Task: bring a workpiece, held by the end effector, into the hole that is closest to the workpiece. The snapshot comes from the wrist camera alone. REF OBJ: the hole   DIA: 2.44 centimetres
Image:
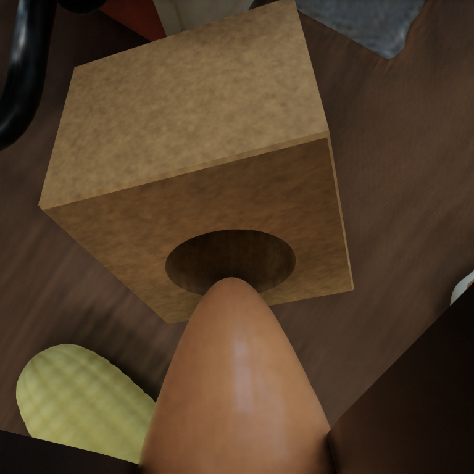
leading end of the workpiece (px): (230, 281)
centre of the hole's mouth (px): (231, 267)
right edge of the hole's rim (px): (297, 263)
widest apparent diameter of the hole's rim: 131 px
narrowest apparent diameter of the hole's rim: 68 px
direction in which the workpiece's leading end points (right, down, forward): [-0.05, -0.78, 0.63]
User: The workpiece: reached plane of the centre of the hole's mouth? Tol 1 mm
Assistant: yes
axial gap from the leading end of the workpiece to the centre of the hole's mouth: 0.8 mm
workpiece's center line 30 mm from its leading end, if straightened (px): (240, 453)
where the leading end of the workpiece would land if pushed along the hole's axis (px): (230, 278)
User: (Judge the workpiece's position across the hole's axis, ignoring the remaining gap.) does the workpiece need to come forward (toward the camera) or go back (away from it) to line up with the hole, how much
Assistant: forward, 3.9 mm
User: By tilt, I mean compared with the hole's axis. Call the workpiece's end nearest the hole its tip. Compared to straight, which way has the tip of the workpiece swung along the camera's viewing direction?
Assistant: Away from the camera
